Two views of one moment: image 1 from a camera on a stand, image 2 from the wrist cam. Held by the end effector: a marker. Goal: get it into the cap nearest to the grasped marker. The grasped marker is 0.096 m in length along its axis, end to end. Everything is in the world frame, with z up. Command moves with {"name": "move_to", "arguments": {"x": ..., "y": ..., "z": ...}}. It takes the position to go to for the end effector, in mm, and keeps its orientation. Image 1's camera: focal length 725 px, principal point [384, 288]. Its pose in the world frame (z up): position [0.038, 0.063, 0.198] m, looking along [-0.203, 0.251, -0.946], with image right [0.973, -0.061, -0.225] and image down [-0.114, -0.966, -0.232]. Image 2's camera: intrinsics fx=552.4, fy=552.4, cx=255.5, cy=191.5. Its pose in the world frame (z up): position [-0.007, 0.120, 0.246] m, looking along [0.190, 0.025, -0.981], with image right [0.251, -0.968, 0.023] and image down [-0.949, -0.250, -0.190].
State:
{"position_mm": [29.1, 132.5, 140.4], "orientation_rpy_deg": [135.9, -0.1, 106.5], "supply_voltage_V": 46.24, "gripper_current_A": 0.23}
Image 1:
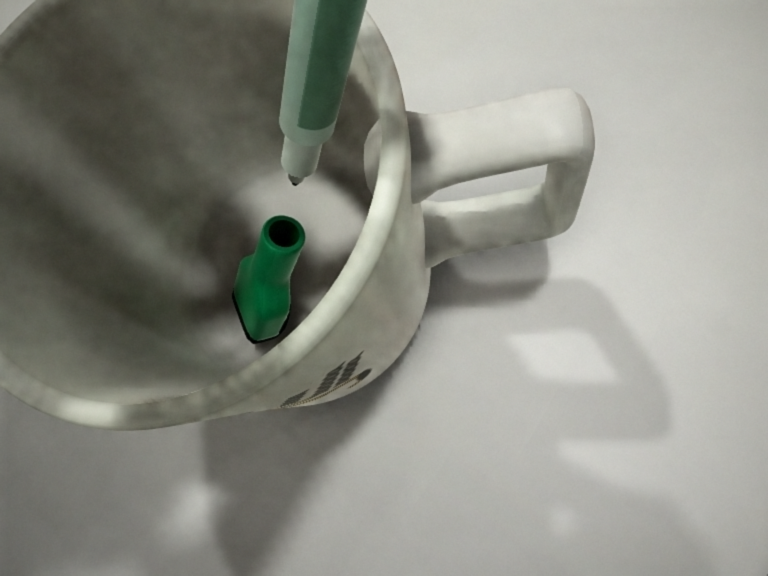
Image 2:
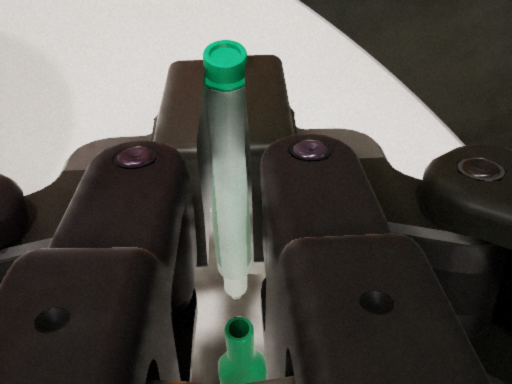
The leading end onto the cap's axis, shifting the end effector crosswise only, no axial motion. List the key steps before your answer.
Now at [29.1, 132.5, 140.4]
Move by [1.3, 0.6, -0.9]
x: 29.1 + 1.3 = 30.4
y: 132.5 + 0.6 = 133.1
z: 140.4 - 0.9 = 139.5
Final answer: {"name": "move_to", "arguments": {"x": 30.4, "y": 133.1, "z": 139.5}}

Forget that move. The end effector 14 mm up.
{"name": "move_to", "arguments": {"x": 29.1, "y": 132.5, "z": 154.4}}
